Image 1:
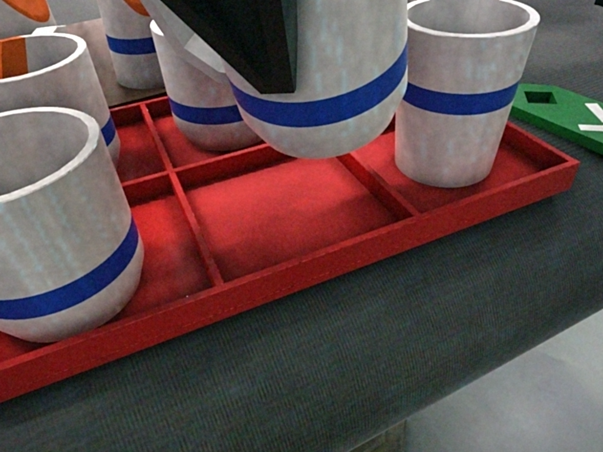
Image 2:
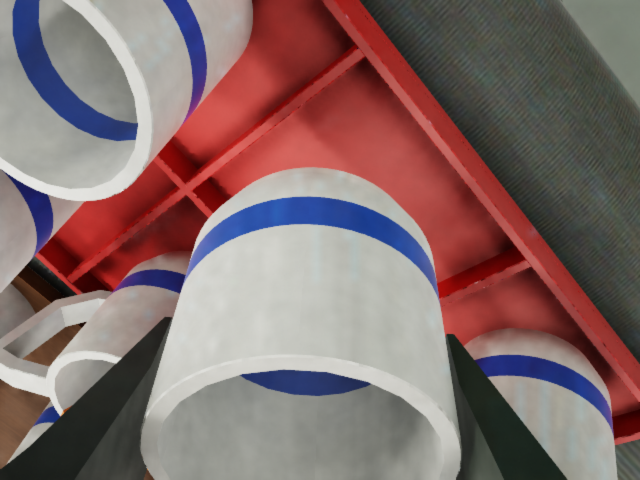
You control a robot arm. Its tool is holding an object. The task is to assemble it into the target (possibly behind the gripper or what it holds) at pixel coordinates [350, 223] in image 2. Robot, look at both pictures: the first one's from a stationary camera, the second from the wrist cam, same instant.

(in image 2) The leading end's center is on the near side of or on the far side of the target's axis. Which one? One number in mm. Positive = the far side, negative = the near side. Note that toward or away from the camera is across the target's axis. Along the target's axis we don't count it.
-17.2
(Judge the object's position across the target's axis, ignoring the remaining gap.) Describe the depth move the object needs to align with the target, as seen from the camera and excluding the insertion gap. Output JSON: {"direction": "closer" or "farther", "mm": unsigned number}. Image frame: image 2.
{"direction": "farther", "mm": 17.2}
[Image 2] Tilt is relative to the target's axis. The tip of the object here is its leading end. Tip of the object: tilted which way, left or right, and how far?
14° to the left
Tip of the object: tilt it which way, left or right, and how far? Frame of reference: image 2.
14° to the right
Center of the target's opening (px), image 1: (284, 192)
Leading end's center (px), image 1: (324, 108)
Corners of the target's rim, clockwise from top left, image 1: (174, 171), (326, 129), (415, 216), (223, 283)
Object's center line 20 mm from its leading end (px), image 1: (315, 58)
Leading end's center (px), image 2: (314, 250)
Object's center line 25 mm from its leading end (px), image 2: (309, 325)
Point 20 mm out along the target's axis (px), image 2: (332, 261)
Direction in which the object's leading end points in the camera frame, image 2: [0.04, -0.63, 0.78]
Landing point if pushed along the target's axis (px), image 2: (353, 172)
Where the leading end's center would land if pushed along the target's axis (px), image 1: (326, 199)
